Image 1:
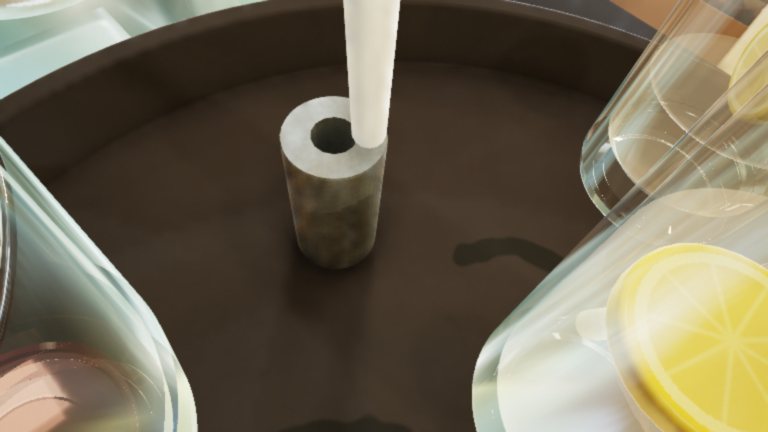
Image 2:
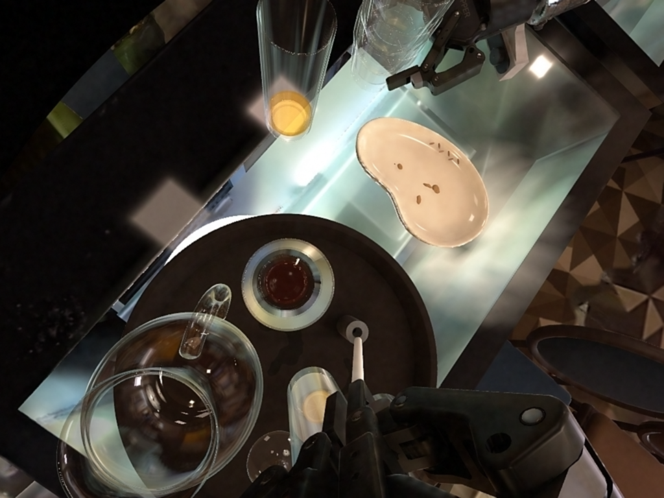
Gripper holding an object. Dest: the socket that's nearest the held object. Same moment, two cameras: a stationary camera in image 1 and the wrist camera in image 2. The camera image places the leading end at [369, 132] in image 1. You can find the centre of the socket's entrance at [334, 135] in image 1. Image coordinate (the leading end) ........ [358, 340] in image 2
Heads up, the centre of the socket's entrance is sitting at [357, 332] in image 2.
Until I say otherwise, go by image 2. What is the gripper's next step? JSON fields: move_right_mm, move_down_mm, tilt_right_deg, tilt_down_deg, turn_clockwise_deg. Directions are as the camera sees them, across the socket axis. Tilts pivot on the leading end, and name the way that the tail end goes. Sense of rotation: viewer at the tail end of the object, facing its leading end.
{"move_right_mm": 0.2, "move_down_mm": -8.2, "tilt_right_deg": 15, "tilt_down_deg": 0, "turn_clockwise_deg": 0}
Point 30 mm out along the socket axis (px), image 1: [331, 24]
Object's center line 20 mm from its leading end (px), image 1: [369, 85]
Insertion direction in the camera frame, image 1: [-0.08, 0.51, 0.86]
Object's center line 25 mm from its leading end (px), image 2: [358, 346]
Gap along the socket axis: 3.2 mm
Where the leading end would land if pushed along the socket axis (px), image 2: [357, 340]
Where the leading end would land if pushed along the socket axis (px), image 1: [368, 141]
